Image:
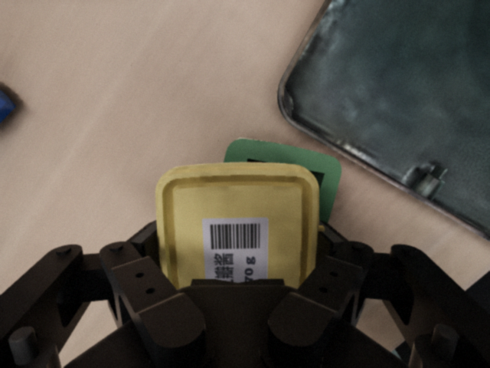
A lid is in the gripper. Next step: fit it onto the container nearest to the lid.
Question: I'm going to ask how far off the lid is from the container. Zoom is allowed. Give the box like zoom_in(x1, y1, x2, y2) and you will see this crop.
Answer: zoom_in(120, 78, 410, 368)
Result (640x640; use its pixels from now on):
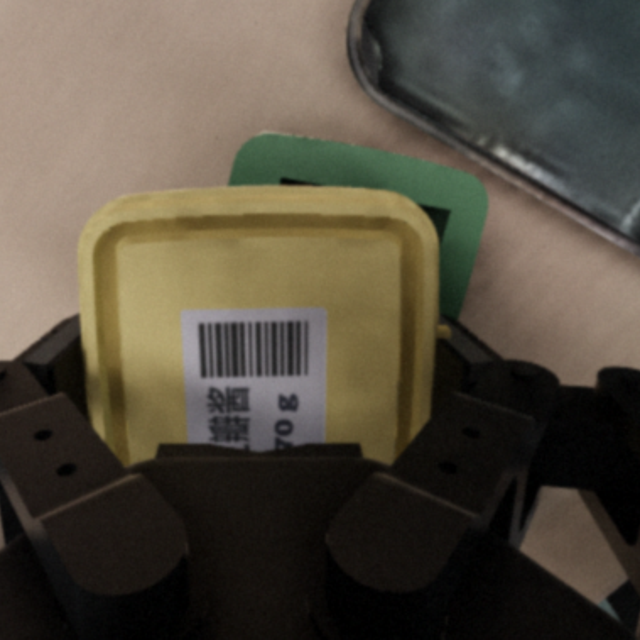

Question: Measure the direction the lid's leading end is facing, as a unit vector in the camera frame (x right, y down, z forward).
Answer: [-0.03, -0.27, 0.96]

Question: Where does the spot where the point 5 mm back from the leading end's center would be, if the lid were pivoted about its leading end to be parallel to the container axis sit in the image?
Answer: [269, 399]

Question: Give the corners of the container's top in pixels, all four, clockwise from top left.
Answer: [232, 122], [502, 171], [420, 451], [185, 418]

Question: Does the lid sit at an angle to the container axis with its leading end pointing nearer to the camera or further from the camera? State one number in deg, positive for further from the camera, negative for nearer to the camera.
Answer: 1

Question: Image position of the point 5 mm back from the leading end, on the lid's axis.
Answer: [269, 398]

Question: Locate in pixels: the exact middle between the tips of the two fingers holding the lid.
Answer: [261, 320]

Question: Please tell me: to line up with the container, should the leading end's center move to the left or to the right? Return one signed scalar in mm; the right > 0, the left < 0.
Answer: 19

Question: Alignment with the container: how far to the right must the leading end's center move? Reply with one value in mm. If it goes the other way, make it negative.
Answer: 19

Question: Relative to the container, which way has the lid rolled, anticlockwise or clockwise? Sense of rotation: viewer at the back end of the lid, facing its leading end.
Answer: anticlockwise

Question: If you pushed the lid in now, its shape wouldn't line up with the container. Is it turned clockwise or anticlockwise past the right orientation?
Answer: It's turned anticlockwise past it.

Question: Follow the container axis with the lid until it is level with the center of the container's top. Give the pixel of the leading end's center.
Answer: [266, 322]

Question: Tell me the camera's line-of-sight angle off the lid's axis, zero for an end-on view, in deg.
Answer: 30°

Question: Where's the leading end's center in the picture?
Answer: [268, 386]

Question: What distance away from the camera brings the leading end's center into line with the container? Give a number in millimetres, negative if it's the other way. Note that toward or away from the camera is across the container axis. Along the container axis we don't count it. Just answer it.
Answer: -3

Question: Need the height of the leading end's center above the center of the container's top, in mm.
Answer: 33 mm

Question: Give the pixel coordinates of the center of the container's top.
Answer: [335, 301]
